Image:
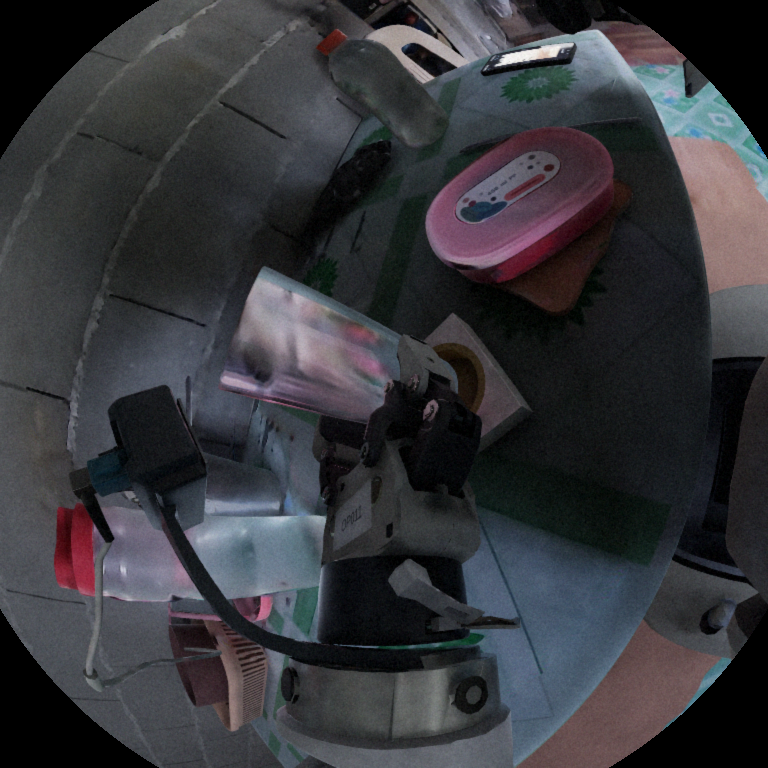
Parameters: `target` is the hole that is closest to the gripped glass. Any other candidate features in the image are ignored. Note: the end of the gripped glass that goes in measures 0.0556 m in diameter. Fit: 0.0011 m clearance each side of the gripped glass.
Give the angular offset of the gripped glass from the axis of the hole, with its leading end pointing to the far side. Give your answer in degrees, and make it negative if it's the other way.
-18

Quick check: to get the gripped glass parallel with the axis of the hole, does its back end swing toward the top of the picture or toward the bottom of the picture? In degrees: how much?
Down, 1 degree

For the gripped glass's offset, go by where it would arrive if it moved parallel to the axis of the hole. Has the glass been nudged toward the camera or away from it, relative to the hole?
Toward it

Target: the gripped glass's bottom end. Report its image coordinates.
(432, 397)

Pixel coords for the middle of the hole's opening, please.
(442, 387)

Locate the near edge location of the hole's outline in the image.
(475, 399)

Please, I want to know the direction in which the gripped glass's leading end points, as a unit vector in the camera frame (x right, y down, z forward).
[0.84, 0.30, 0.46]

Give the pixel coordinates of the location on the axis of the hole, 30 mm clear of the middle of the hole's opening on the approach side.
(418, 377)

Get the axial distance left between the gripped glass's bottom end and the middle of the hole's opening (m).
0.0122 m

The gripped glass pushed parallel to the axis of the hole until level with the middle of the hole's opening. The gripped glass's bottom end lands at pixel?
(442, 400)

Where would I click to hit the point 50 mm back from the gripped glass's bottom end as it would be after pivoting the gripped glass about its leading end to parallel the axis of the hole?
(384, 381)
